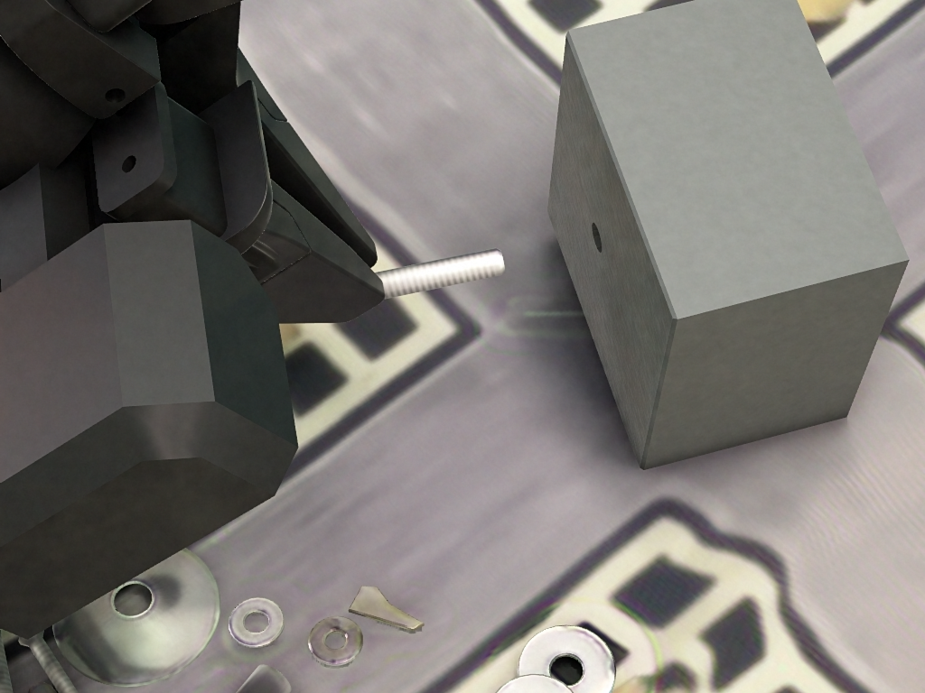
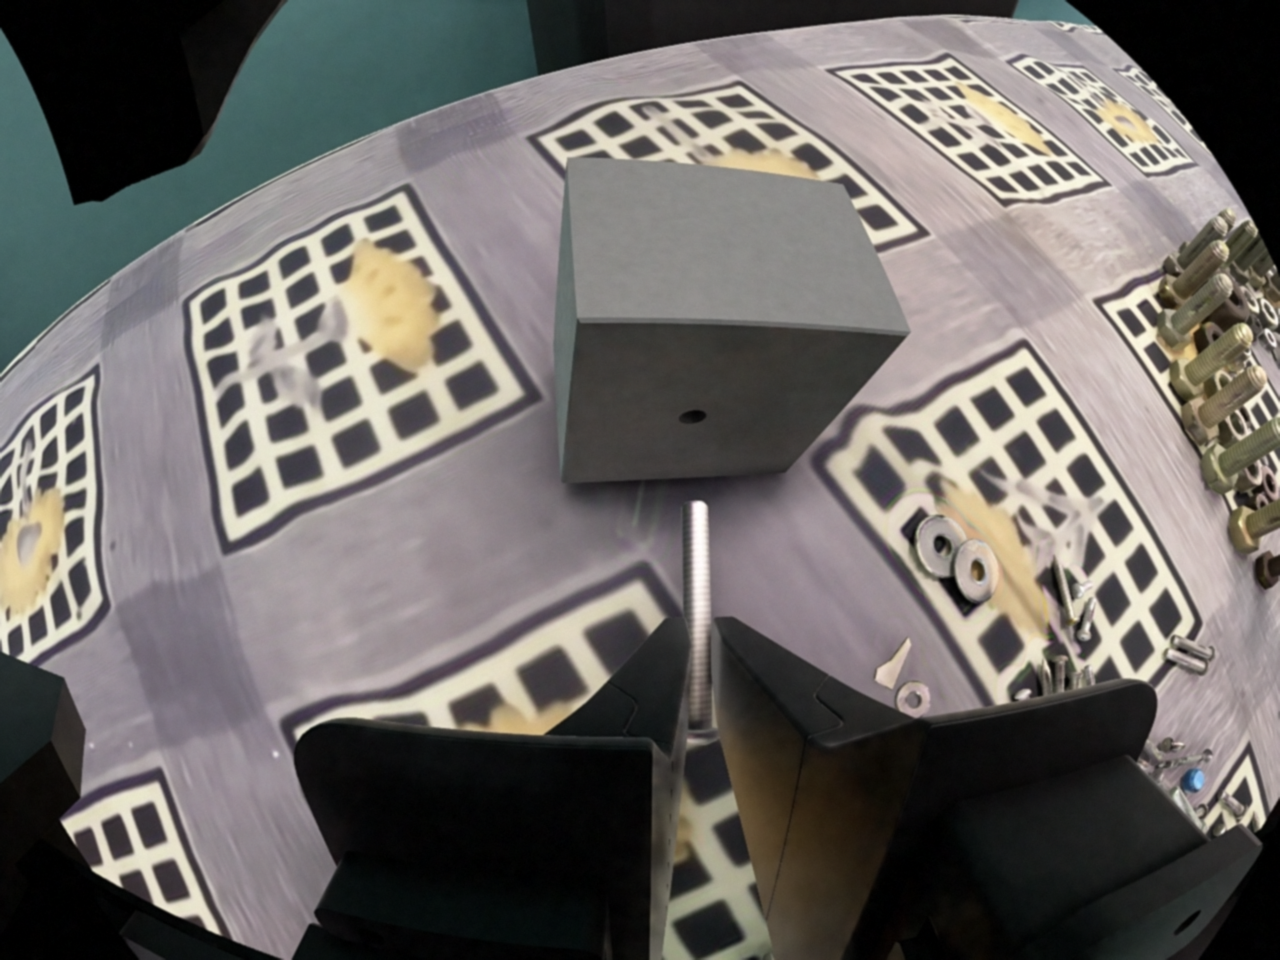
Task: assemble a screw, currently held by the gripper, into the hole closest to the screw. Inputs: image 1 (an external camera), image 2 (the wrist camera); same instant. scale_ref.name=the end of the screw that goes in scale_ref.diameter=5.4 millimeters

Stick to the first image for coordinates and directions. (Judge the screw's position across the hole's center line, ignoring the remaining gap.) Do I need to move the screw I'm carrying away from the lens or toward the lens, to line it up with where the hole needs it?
I need to move it toward the lens.
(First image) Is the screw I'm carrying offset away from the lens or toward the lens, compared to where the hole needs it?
It's offset away from the lens.
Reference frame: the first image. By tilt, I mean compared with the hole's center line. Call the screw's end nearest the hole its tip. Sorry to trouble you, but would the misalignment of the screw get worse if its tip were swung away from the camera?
No
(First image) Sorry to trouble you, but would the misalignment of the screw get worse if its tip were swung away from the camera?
No
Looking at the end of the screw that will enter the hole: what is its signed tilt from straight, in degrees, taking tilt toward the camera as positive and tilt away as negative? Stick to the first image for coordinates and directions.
7°
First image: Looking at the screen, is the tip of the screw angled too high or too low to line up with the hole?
Too low
